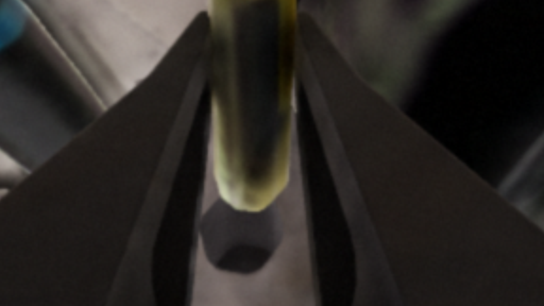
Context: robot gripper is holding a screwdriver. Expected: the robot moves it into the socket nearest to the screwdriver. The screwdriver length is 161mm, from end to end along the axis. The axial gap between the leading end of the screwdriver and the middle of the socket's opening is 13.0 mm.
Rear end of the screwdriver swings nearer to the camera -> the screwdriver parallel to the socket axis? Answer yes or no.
Yes
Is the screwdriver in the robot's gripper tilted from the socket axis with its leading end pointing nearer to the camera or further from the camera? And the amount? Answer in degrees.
Nearer, 8.0°
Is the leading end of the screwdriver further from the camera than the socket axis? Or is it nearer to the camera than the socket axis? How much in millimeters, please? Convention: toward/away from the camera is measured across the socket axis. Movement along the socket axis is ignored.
Further, 2.5 mm
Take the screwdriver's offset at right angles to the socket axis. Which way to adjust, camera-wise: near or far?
Near.
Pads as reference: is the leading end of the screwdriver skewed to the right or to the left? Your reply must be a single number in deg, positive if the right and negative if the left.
+0.2
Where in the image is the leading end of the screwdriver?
(251, 191)
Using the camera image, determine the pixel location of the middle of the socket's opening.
(241, 227)
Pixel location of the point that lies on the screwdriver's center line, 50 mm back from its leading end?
(250, 37)
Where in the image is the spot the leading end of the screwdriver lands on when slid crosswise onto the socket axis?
(240, 201)
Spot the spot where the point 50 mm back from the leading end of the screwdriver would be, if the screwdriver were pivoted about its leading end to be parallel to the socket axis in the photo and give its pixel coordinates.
(247, 59)
